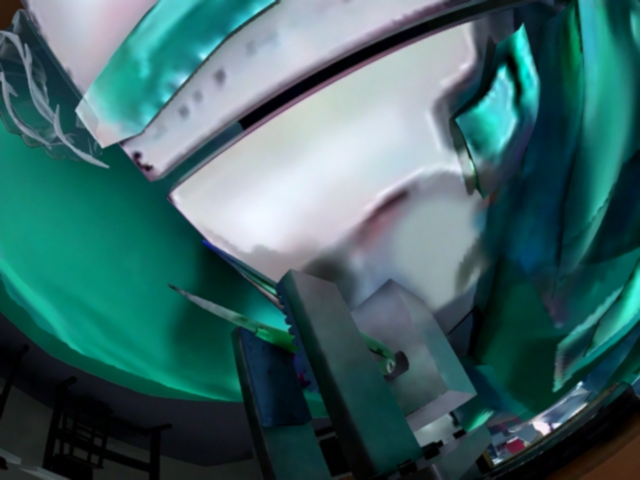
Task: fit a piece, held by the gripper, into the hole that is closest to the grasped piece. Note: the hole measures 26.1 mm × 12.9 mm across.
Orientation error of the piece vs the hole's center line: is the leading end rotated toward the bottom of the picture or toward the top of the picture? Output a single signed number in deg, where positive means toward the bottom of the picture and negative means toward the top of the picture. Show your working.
Leading end at [389, 366]
50 mm back along its center line: [321, 336]
If it were straight, that would be at [321, 345]
The difference has a component of 8.1 px toward the top of the picture
At about 2.32 px/mm, that's 8.1 / 2.32 = 3.5 mm
Its tail end leans asin(3.5 / 50) = 4° that way, so its leading end points toward the bottom of the picture
=> +4

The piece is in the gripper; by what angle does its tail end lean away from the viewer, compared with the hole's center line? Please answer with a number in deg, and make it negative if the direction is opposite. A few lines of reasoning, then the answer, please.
Leading end at [389, 366]
50 mm back along its center line: [321, 336]
If it were straight, that would be at [321, 345]
The difference has a component of 3.4 px away from the viewer
At about 1.52 px/mm, that's 3.4 / 1.52 = 2.2 mm
Its tail end leans asin(2.2 / 50) = 3° that way, so its leading end points toward the viewer
=> +3

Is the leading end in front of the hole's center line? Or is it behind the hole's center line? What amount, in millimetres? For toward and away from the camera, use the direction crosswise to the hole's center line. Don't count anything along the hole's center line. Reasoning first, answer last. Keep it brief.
Leading end at [389, 366], hole at [388, 370]
Gap along the axis ≈ 3.1 mm
Pushed straight in, it lands at [392, 367]
Its miss has a component of 2.6 px toward the viewer
Scale that way ≈ 1.47 px/mm
Offset = 2.6 / 1.47 = 1.8 mm
=> in front, 1.8 mm
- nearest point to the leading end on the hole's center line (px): [385, 369]
